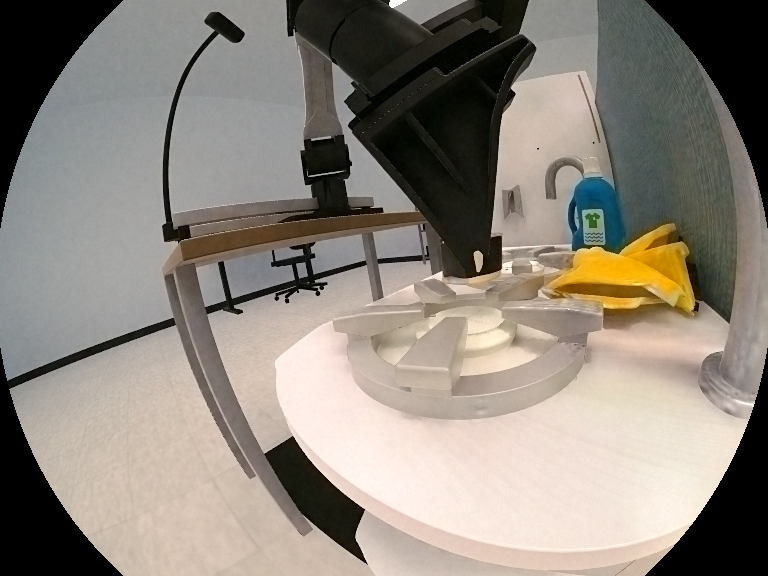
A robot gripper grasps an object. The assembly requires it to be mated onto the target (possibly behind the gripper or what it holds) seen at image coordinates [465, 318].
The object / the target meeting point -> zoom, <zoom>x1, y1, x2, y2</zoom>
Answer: <zoom>420, 210, 580, 370</zoom>
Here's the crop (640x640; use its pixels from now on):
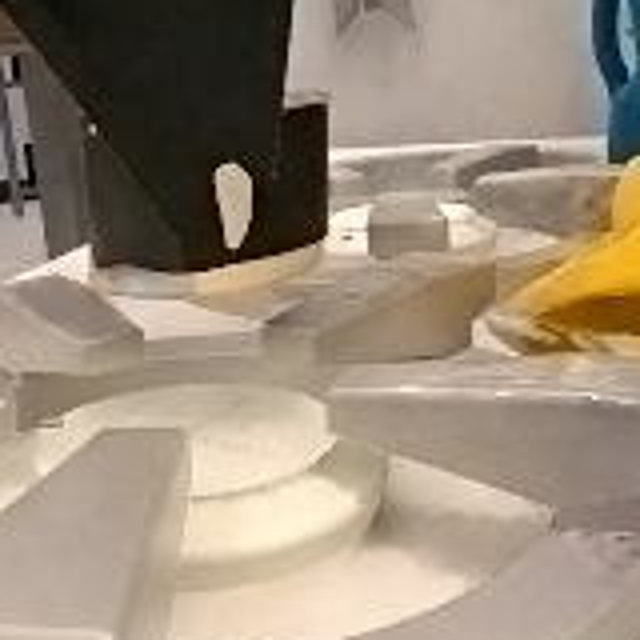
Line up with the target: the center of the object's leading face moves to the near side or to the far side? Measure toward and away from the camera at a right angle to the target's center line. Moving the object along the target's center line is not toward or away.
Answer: near side
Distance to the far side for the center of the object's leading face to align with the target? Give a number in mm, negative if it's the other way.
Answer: -8.6
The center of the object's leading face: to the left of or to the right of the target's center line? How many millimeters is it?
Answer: right, 5.1 mm
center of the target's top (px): x=183, y=432
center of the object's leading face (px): x=207, y=277
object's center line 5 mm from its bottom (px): x=202, y=241
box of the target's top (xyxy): [25, 382, 341, 497]
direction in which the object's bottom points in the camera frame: [0.18, 0.97, 0.17]
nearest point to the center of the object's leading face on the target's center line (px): x=170, y=294
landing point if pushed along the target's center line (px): x=218, y=408
